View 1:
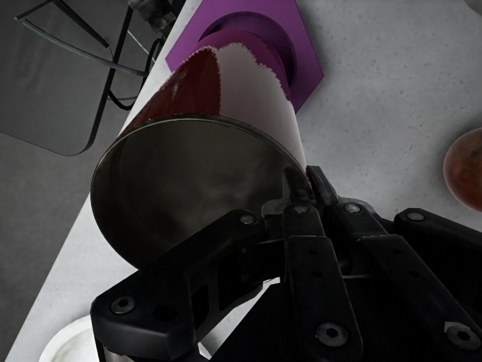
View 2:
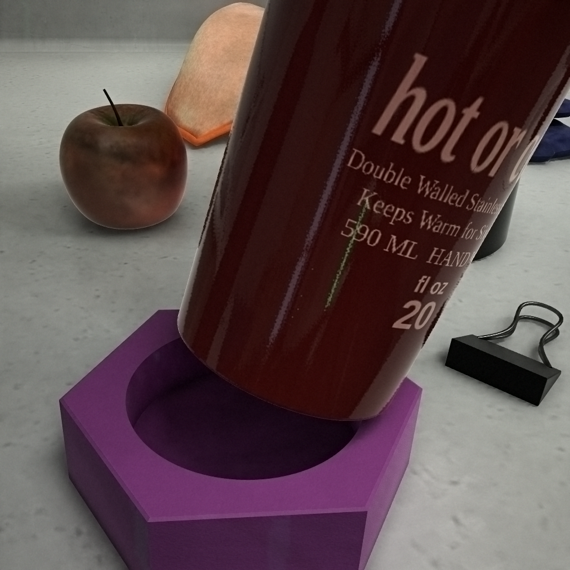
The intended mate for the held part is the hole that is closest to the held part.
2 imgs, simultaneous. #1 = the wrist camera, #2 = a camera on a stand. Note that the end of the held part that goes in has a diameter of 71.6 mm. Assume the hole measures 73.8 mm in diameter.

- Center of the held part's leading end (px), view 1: (234, 81)
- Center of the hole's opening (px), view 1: (244, 67)
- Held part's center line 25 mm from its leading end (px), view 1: (231, 96)
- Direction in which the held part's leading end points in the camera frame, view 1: [0.08, -0.58, 0.81]
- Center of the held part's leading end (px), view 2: (284, 356)
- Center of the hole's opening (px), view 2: (246, 392)
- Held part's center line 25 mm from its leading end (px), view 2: (315, 284)
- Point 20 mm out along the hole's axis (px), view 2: (248, 340)
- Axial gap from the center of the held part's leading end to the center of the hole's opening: 0.0135 m
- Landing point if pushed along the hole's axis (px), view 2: (282, 391)
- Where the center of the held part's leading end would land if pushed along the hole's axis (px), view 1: (235, 81)

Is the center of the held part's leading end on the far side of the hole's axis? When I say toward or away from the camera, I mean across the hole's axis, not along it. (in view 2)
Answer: Yes

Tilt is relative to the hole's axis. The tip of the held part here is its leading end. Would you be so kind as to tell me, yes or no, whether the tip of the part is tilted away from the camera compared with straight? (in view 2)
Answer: No

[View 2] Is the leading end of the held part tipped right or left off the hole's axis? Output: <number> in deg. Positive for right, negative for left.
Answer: -18

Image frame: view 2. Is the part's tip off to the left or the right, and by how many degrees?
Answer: The left, 18°

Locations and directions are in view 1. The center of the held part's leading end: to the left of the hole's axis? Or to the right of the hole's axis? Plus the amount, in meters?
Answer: 0.0067 m left

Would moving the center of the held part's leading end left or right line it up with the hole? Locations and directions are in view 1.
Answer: Right
